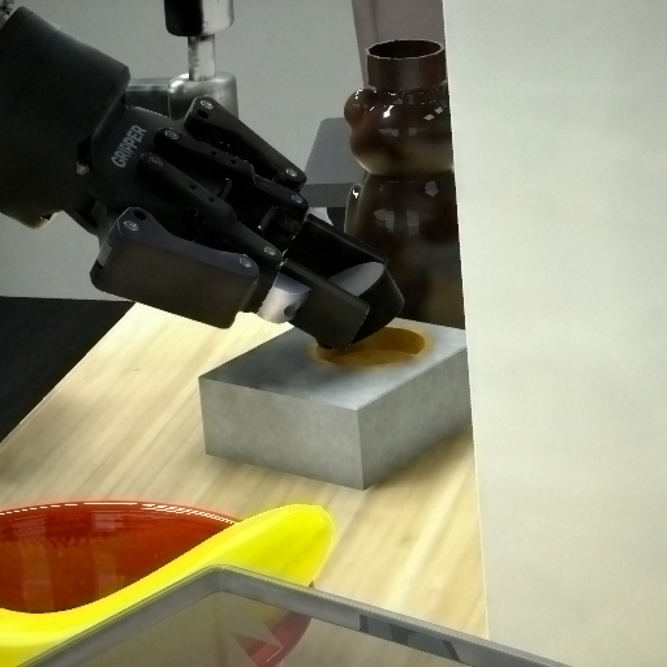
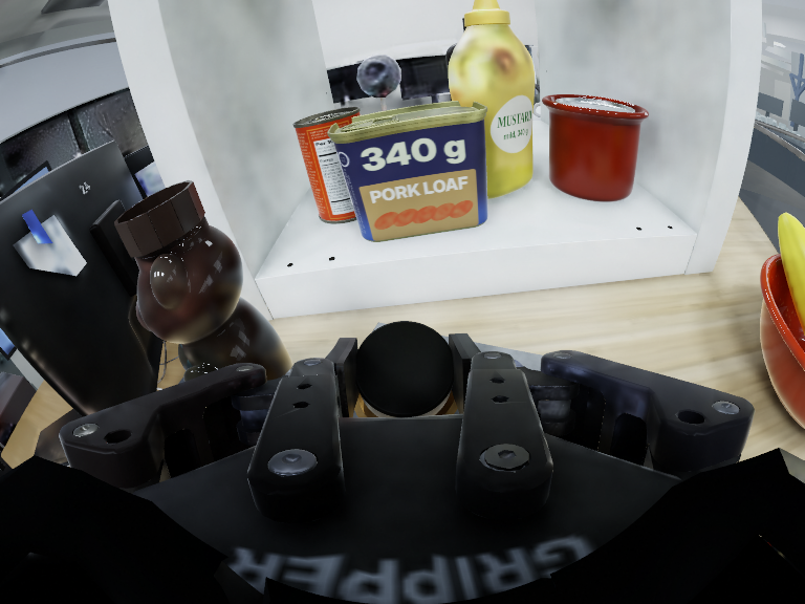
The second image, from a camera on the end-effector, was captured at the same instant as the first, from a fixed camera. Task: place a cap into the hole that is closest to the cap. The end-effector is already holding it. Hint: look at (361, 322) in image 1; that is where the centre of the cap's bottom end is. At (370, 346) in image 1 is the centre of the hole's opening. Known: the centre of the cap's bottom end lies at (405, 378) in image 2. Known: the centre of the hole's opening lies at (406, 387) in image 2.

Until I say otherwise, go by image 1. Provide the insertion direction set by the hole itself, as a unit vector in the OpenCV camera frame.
[0.07, 0.94, 0.34]
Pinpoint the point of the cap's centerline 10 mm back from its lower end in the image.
(349, 301)
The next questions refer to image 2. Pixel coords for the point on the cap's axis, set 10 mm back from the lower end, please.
(404, 371)
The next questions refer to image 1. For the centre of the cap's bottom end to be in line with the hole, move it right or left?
Right
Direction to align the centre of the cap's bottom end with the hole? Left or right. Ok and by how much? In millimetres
3 mm right
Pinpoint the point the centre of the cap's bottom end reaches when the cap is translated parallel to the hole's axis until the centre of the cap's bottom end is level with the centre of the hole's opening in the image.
(362, 346)
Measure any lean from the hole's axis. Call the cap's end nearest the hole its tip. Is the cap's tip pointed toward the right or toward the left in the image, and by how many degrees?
Toward the right, 23°
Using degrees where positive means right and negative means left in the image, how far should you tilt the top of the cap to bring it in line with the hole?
23°
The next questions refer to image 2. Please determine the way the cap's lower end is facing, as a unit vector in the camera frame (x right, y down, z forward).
[0.03, 0.48, 0.88]
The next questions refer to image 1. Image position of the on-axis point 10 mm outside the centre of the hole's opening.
(368, 322)
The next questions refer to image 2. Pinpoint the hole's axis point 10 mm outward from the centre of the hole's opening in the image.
(403, 373)
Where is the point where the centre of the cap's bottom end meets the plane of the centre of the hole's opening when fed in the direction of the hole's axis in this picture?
(408, 392)
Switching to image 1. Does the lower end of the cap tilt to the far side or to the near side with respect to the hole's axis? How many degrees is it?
1 degree to the far side
